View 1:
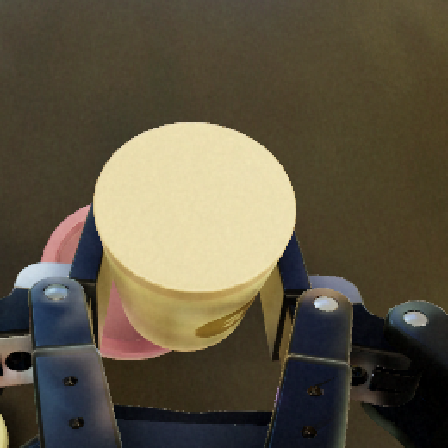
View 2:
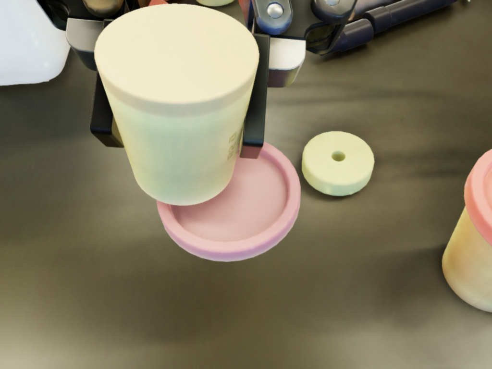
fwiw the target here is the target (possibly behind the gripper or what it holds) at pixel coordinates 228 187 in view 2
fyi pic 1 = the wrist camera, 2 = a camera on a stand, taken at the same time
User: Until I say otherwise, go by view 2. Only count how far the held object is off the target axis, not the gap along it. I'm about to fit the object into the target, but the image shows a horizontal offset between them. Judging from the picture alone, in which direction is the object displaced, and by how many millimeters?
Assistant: Left, 14.5 mm.
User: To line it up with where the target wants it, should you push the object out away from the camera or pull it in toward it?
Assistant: Pull in
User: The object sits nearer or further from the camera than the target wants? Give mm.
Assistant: Further, 11.2 mm.
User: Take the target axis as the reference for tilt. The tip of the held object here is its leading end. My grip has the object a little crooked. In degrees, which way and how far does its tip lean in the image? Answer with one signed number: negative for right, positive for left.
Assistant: 7.6°
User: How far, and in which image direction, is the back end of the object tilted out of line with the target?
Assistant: 7.6° to the right
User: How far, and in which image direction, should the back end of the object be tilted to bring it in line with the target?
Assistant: 7.6° to the left
